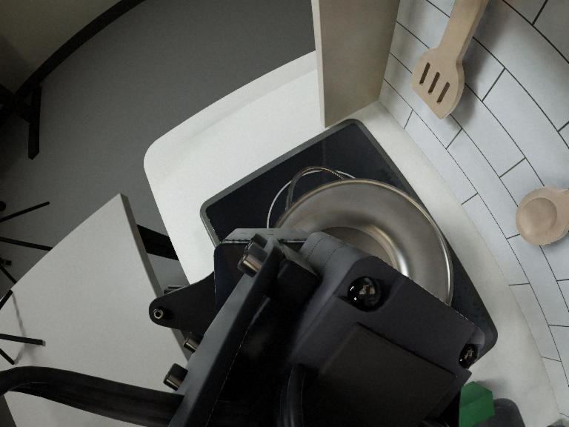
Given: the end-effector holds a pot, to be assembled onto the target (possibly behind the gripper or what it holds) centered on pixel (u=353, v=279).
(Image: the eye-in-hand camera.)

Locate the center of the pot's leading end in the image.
[343, 283]

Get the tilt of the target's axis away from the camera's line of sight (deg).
6°

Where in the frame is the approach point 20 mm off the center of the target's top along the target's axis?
[356, 278]

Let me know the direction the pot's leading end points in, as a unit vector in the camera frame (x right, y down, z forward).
[-0.08, 0.29, 0.95]

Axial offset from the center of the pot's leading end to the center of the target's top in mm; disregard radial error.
Unclear from nearly end-on: probably 21 to 48 mm. A look from the side would help.

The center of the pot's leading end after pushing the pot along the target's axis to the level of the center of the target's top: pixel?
[340, 284]

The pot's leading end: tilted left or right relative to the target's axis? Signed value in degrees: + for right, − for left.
-12

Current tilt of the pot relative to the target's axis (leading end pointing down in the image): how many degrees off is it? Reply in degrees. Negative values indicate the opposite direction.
2

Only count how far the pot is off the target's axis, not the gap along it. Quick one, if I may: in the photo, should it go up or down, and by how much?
Up, 3.7 mm

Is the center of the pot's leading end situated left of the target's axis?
yes

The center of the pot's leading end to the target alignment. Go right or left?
right
